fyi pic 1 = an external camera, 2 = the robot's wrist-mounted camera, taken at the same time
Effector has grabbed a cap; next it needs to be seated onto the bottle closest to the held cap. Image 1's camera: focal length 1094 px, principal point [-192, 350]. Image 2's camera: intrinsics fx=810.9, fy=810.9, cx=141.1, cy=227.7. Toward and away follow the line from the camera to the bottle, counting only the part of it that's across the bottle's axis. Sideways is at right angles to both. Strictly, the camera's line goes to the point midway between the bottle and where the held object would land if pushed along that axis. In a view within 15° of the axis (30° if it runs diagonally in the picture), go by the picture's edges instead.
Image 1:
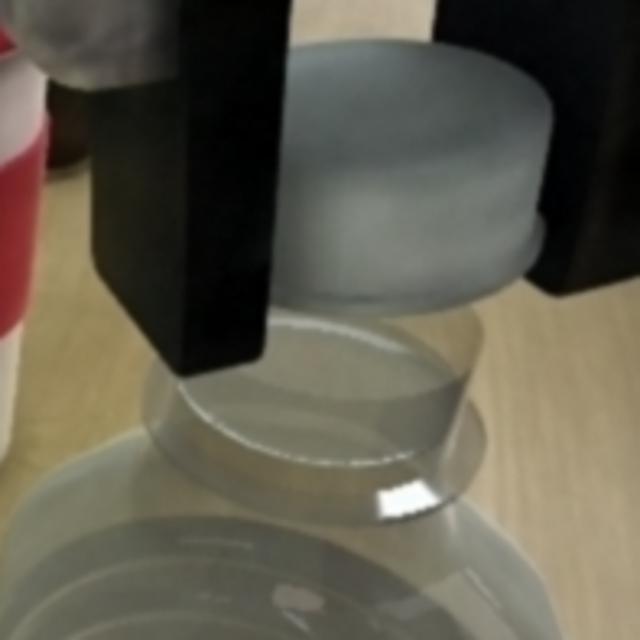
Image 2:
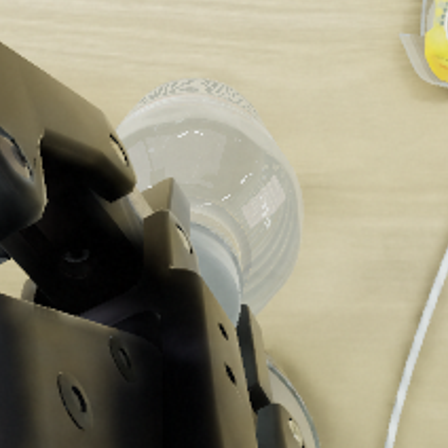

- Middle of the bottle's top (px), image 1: [313, 376]
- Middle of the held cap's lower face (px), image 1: [344, 226]
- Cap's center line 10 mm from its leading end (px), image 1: [357, 121]
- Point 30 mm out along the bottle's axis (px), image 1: [379, 75]
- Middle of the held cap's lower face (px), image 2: [173, 284]
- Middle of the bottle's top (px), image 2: [185, 264]
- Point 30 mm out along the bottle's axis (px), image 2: [182, 309]
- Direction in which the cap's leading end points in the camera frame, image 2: [0.06, -0.32, 0.95]
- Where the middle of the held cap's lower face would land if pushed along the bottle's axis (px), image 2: [175, 264]
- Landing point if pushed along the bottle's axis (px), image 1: [314, 363]
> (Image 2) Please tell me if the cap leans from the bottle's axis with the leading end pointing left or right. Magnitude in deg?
Left, 1°
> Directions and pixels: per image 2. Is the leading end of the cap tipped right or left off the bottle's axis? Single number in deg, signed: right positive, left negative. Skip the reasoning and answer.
-1
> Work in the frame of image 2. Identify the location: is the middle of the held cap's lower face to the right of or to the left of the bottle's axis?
Left
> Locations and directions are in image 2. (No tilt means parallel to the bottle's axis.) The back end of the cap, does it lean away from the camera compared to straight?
Yes
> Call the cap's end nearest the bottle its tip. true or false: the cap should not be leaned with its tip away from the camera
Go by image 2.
false
